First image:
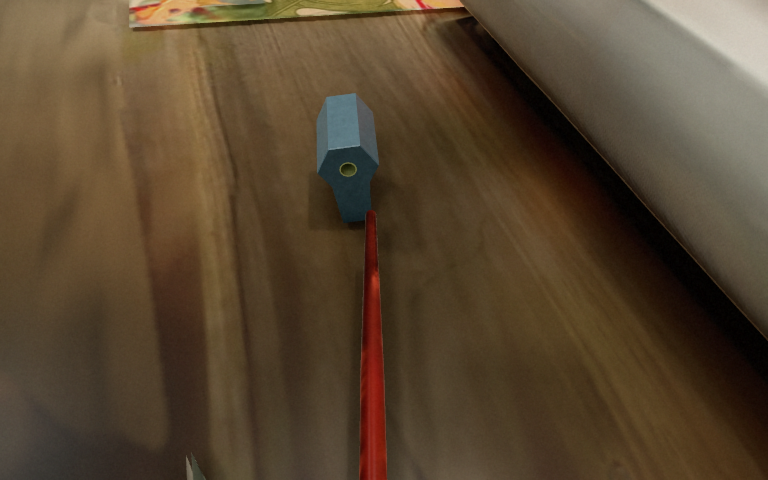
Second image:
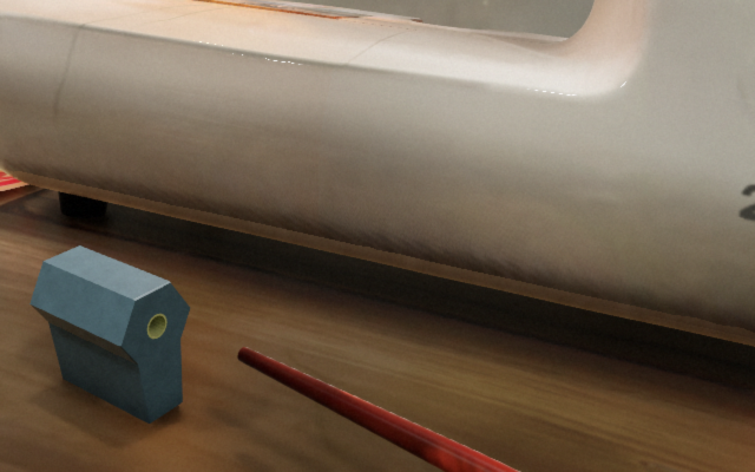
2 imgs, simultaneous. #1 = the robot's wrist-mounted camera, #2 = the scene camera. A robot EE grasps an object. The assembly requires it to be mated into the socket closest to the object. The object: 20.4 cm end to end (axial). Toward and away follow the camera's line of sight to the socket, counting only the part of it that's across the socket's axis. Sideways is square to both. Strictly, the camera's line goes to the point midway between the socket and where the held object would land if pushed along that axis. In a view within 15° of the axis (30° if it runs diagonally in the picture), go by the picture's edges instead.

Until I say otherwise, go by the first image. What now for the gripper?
Swing the object's tail end 4 degrees to the right, pivoting on its leading end. Move the object 6.4 mm to the left and 2.5 mm toward the viewer. Then guide it straight in.
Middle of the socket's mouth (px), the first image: [348, 169]
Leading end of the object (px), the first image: [370, 212]
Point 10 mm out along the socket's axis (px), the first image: [349, 188]
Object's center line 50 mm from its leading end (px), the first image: [370, 336]
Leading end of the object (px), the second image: [240, 352]
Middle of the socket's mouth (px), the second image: [157, 326]
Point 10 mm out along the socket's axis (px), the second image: [187, 339]
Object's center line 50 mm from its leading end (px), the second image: [415, 441]
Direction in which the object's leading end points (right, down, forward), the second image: [-0.78, -0.28, 0.56]
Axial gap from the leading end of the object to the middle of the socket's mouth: 20.3 mm
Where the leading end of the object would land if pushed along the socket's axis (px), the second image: [178, 325]
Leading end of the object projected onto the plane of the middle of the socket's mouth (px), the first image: [367, 173]
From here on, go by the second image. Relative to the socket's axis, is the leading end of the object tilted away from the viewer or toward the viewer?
Away
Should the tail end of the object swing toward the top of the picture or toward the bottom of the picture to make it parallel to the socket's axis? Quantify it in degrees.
Up, 3 degrees
